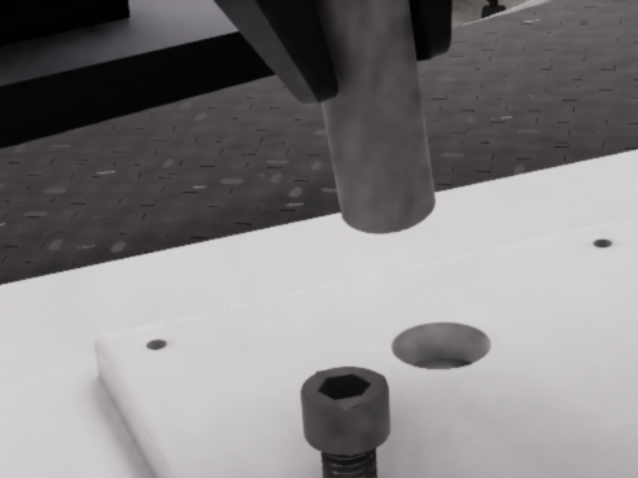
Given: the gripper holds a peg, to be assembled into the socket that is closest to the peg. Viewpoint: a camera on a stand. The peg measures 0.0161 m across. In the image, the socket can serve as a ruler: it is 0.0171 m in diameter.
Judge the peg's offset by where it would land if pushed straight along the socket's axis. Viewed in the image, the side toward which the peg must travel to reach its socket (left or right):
Right
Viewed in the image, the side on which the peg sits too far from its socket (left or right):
Left
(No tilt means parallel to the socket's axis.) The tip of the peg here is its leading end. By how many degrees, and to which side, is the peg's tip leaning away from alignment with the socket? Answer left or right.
5 degrees, right
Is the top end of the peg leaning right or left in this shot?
Left.
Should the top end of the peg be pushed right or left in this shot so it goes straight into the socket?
Right.
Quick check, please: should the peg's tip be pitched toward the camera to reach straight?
Yes
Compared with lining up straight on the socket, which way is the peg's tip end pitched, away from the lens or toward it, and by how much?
Away from the lens, 9°
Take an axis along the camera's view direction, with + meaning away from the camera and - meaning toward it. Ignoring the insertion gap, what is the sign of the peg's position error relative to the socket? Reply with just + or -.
+
